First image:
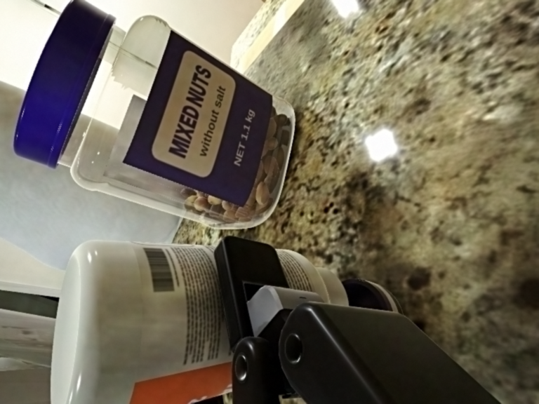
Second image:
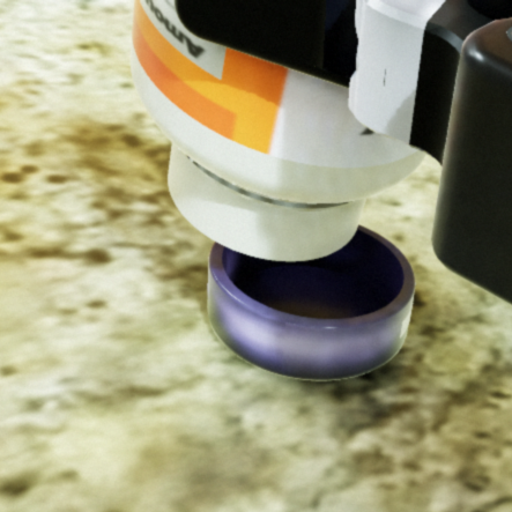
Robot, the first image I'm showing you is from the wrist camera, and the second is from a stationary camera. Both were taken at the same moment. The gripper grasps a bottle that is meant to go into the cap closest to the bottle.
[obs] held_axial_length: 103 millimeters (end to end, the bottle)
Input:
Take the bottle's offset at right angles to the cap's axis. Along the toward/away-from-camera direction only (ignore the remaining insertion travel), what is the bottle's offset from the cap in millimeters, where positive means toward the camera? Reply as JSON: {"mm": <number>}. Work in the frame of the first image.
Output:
{"mm": -8.7}

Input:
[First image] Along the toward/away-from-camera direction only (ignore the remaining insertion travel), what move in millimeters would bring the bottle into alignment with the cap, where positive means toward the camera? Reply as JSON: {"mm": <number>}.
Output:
{"mm": 8.7}

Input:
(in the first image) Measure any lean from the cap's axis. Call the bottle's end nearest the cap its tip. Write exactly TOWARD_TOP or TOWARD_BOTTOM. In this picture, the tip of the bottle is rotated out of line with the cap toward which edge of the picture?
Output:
TOWARD_TOP

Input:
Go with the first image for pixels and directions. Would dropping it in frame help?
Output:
Yes

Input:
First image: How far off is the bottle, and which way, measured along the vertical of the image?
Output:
4.7 mm toward the top

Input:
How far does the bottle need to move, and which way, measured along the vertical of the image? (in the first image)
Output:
4.7 mm toward the bottom

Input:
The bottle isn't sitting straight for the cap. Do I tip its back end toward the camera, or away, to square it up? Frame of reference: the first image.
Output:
Away

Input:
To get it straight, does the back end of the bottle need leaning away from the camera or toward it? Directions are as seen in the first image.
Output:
Away from the camera

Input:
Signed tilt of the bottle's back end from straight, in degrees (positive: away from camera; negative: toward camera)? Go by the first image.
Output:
-2°
